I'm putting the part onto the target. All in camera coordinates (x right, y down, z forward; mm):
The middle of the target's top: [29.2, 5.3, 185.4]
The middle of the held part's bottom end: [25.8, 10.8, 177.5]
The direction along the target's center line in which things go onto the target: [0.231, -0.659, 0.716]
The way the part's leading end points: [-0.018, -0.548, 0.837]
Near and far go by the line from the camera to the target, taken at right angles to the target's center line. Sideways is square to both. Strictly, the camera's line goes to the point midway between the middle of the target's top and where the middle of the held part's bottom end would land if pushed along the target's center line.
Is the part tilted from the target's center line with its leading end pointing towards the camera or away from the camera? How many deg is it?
Away, 10°
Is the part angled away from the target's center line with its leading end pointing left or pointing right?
Left
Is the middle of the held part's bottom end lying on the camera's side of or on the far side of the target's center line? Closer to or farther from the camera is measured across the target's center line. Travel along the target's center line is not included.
Camera's side
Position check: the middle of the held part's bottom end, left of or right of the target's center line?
Left
